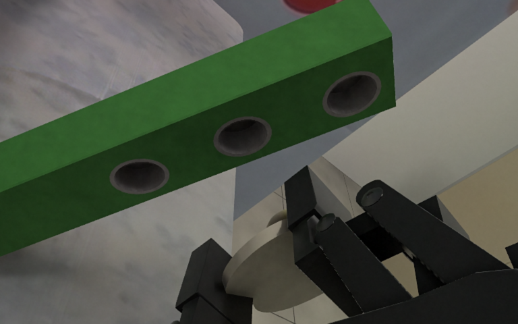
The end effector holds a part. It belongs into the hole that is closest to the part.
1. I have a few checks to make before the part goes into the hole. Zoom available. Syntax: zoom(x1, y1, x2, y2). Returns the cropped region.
zoom(180, 70, 360, 250)
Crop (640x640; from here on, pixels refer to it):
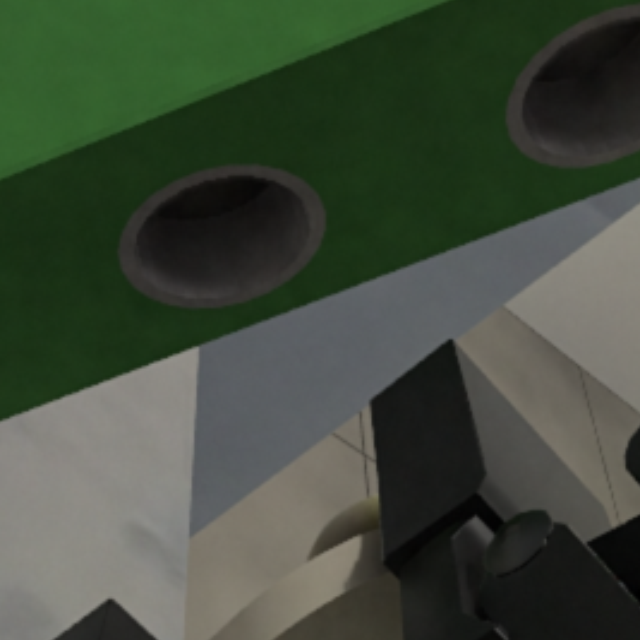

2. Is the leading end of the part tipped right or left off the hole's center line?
Left

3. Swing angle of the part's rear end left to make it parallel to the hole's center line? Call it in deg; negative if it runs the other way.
8

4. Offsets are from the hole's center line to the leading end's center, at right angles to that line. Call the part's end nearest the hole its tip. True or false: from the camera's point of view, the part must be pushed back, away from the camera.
False

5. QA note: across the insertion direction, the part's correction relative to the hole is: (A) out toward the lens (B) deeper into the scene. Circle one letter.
A

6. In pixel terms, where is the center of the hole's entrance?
(223, 240)

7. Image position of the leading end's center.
(366, 519)

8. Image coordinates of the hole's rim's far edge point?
(240, 293)

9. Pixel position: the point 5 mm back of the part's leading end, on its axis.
(392, 572)

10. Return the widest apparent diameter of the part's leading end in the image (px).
138 px

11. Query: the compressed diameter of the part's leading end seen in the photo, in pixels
66 px

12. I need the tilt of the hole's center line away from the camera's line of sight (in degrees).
50°

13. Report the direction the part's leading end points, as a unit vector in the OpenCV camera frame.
[-0.36, -0.72, 0.59]

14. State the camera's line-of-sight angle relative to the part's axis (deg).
62°

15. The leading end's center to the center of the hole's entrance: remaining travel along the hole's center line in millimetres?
25.3 mm

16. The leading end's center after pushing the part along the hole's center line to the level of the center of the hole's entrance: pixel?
(292, 273)

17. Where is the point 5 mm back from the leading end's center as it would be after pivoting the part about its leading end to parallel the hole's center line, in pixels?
(383, 576)
